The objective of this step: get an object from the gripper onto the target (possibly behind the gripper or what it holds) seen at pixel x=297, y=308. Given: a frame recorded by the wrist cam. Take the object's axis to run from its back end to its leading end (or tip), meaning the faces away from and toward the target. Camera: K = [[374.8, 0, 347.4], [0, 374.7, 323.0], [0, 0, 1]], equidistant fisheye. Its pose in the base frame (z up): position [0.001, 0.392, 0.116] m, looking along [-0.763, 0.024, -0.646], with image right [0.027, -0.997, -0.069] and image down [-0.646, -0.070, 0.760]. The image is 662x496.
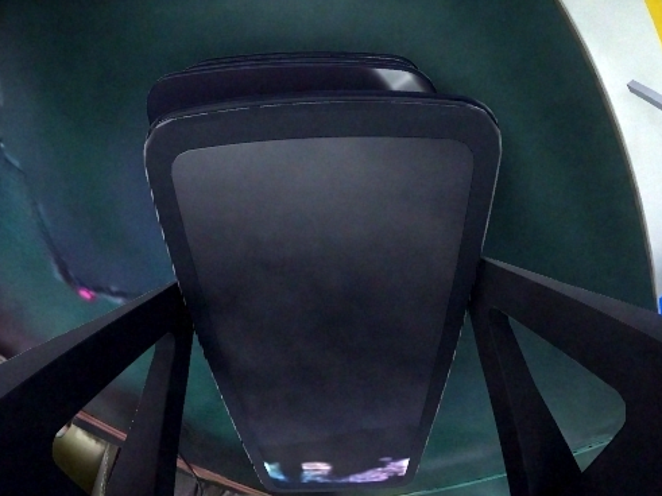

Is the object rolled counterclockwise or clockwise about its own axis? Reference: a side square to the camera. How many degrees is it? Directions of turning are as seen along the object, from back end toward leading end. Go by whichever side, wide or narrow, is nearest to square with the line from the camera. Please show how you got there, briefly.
Across its leading end, its midline runs from (218, 377) to (446, 367)
Square to the camera, that would run from (217, 376) to (446, 368)
So it's rolled about 1° counterclockwise
Answer: 1° counterclockwise
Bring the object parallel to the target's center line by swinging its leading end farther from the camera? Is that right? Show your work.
Leading end at (332, 374)
10 mm back along its center line: (333, 399)
If it were straight, that would be at (329, 401)
The difference has a component of 2.2 px closer to the camera
At about 1.55 px/mm, that's 2.2 / 1.55 = 1.4 mm
Its back end leans asin(1.4 / 10) = 8° that way, so its leading end points farther from the camera
Answer: No
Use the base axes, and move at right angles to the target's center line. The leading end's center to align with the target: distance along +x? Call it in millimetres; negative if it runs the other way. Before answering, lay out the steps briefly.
Move right ≈ -15.3 mm, along [-0.14, -0.99, 0.00]
Move farther from the camera ≈ -0.2 mm, along [-0.99, 0.14, 0.00]
x: -15.3 × -0.14 + -0.2 × -0.99 = 2.3 mm
Answer: 2.3
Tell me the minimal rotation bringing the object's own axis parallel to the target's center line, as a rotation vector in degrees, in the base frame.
[-7, -7, 0]
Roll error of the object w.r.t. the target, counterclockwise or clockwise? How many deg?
2° counterclockwise
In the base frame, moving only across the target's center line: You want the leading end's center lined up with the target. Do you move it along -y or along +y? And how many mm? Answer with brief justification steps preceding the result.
Move right ≈ -15.3 mm, along [-0.14, -0.99, 0.00]
Move farther from the camera ≈ -0.2 mm, along [-0.99, 0.14, 0.00]
y: -15.3 × -0.99 + -0.2 × 0.14 = 15.1 mm
Answer: 15.1 mm +y
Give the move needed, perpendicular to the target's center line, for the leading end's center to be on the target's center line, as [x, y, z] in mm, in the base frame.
[2.3, 15.1, 0.0]
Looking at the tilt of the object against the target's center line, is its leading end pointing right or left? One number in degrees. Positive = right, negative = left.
-6
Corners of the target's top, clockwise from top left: (137, 79), (446, 70), (380, 418), (242, 406)
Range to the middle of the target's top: 13.7 cm
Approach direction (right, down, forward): [0.07, -0.76, 0.65]
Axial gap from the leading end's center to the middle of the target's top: 25.4 mm
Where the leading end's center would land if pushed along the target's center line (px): (338, 315)
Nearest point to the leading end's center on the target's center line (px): (285, 366)
